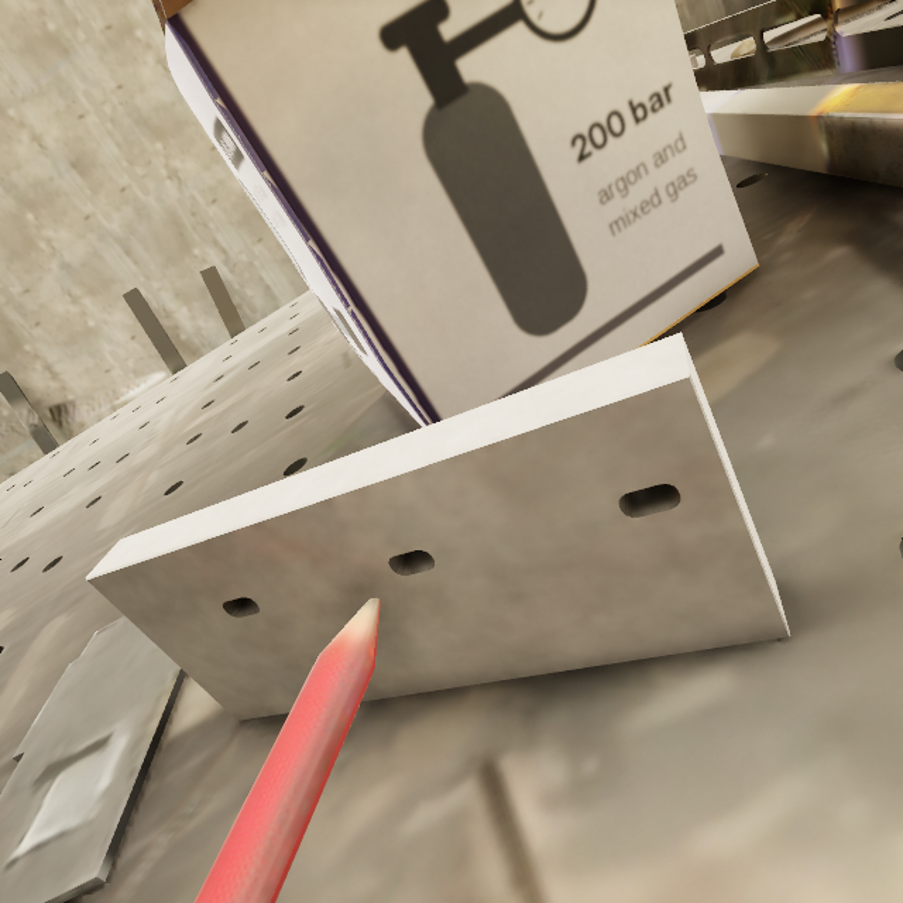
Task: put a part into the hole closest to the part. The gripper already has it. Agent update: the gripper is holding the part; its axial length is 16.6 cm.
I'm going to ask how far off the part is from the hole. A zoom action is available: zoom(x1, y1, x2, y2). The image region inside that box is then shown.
zoom(200, 530, 480, 810)
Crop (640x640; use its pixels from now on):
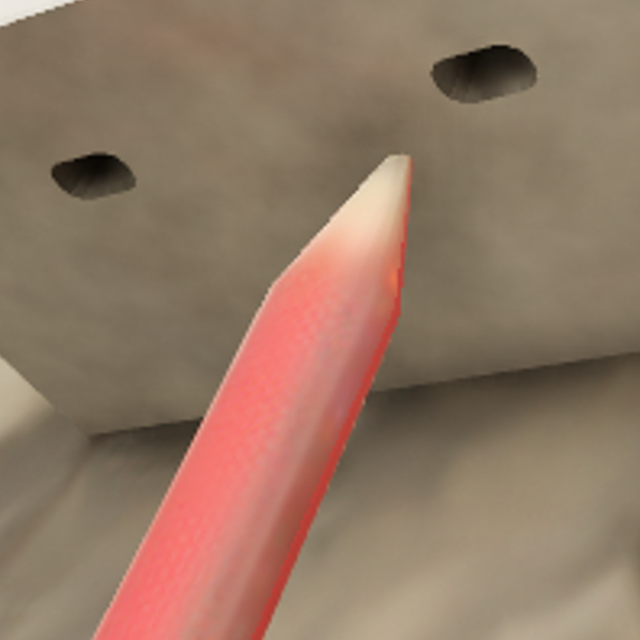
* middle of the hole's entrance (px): (484, 75)
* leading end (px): (400, 159)
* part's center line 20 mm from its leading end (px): (307, 358)
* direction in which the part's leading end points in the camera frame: [0.29, -0.64, 0.71]
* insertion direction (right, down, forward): [0.20, -0.57, 0.79]
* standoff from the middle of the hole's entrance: 0.0084 m
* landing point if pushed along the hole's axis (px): (426, 93)

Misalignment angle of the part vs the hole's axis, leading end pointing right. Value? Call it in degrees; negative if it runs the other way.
3

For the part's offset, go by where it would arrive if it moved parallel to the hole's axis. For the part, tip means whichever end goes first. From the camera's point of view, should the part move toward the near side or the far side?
Toward the near side.

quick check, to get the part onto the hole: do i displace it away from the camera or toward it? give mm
toward the camera, 5.2 mm

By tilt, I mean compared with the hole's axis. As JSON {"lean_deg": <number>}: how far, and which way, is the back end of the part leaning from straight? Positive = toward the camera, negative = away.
{"lean_deg": -7}

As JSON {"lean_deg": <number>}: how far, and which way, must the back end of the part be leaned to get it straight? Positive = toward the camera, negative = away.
{"lean_deg": 7}
